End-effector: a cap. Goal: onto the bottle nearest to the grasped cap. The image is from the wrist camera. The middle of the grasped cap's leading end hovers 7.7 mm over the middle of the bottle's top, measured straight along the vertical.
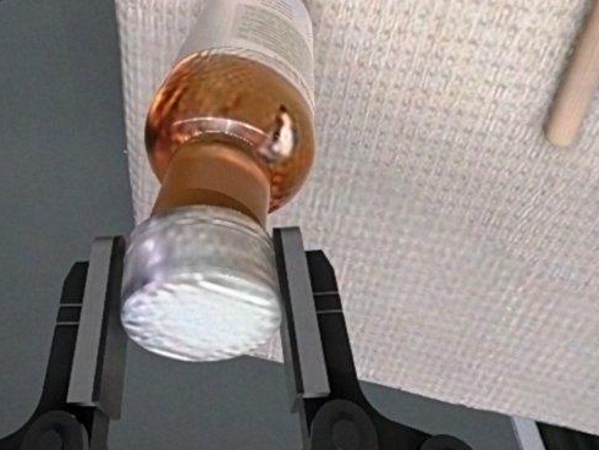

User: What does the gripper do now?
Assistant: Swing the cap's rear end 13 degrees left and 2 degrees toward the camera, pivoting on its leading end. Then push it straight on.
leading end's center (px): [200, 255]
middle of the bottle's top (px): [206, 233]
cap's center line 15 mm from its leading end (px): [199, 307]
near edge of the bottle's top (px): [217, 190]
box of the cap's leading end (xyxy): [125, 204, 274, 297]
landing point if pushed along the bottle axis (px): [206, 233]
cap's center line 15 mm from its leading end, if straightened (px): [186, 303]
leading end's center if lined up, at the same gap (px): [200, 255]
